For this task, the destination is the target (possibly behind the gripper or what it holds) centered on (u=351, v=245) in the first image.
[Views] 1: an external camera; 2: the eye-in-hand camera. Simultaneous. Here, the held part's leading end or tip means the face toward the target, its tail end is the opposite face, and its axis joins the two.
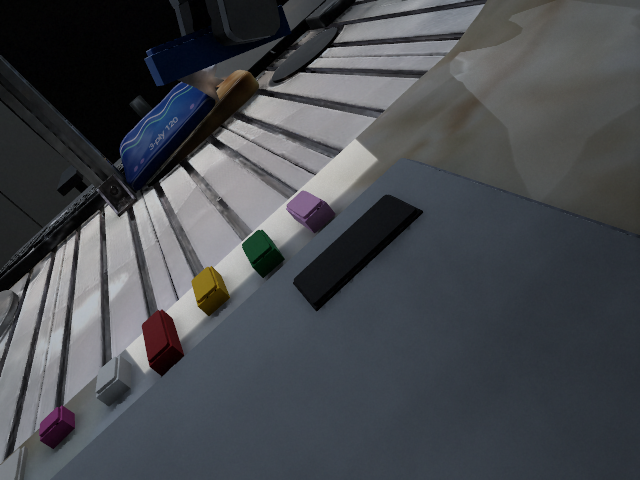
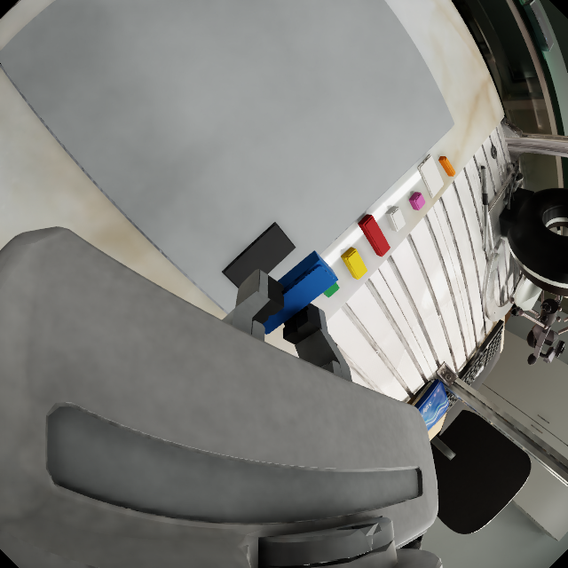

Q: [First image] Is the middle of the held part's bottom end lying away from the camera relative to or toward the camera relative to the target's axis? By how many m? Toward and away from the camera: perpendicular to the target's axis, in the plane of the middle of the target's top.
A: toward, 0.0173 m
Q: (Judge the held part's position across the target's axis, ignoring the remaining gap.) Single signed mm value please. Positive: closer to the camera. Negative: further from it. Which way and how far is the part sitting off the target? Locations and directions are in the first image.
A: 17.3
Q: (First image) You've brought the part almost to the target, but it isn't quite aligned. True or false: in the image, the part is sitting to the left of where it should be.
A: False
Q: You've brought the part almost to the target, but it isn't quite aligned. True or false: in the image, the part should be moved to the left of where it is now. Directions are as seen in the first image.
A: True
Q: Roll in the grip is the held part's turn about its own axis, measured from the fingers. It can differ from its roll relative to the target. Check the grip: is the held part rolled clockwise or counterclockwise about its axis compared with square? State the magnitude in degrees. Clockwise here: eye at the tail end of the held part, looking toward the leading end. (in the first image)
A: clockwise, 8°
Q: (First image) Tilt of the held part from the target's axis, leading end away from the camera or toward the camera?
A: toward
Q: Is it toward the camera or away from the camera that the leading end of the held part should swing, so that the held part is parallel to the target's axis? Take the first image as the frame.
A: away
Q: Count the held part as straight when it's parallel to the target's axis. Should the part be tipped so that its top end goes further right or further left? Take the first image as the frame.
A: left
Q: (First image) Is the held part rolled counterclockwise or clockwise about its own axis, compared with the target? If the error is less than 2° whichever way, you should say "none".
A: counterclockwise
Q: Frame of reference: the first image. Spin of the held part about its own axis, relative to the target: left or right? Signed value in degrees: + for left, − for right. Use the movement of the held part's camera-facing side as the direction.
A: -6
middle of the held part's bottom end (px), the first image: [224, 59]
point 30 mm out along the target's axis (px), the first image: [313, 199]
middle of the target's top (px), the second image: [260, 259]
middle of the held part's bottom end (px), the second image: [287, 289]
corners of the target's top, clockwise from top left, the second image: [223, 272], [276, 223], [295, 247], [246, 294]
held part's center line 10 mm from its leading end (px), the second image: [291, 301]
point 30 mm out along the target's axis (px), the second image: [271, 269]
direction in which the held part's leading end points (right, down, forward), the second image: [-0.15, -0.55, 0.82]
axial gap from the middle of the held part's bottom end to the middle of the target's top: 0.0998 m
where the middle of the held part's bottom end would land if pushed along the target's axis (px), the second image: [243, 249]
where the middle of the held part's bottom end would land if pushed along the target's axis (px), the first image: [377, 250]
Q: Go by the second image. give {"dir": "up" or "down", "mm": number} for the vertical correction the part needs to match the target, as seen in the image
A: {"dir": "down", "mm": 10.9}
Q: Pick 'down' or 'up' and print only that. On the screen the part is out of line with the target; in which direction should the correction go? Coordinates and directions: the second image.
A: down
